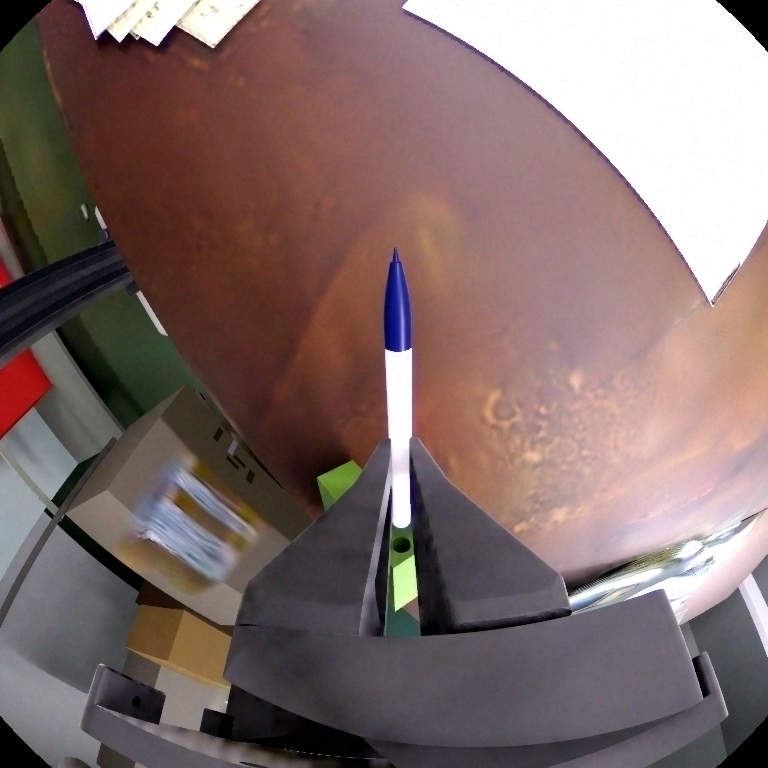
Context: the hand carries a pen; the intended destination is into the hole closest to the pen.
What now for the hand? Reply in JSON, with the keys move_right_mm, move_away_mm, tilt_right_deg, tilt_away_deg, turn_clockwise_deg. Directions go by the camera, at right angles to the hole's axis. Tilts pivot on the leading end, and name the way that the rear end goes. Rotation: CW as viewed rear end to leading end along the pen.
{"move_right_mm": -0.1, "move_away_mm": -3.1, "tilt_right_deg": 0, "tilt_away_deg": -1, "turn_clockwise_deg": 0}
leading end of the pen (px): [401, 520]
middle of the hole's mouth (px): [401, 544]
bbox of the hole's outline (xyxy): [391, 537, 410, 552]
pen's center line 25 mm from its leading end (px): [400, 480]
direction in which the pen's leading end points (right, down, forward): [0.04, 0.86, 0.51]
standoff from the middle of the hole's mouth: 15.0 mm
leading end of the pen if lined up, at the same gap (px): [401, 526]
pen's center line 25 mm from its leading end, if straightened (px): [400, 481]
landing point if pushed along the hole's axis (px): [401, 539]
